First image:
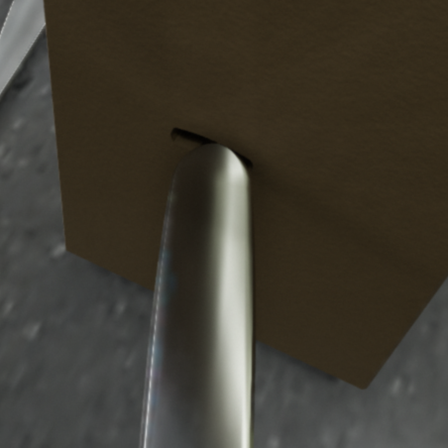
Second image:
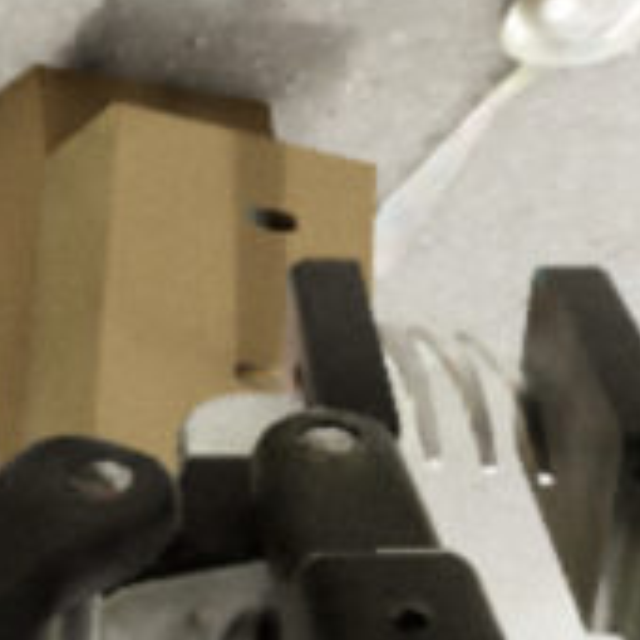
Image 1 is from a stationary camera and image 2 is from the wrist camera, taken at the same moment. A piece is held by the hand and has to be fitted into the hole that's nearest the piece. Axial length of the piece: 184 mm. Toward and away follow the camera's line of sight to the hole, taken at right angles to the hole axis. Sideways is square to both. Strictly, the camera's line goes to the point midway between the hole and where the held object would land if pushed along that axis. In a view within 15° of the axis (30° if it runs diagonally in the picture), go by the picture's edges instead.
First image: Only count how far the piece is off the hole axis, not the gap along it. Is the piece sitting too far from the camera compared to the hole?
No
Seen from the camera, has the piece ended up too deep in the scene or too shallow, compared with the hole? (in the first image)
Too shallow
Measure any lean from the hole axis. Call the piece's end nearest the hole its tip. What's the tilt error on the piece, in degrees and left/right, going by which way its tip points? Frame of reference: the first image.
19° left
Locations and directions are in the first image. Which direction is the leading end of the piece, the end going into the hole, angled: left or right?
left
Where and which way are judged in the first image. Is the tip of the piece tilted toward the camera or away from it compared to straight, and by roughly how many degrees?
Away from the camera, 15°
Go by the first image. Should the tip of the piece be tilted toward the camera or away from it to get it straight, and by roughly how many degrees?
Toward the camera, 15°
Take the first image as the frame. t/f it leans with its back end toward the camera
true
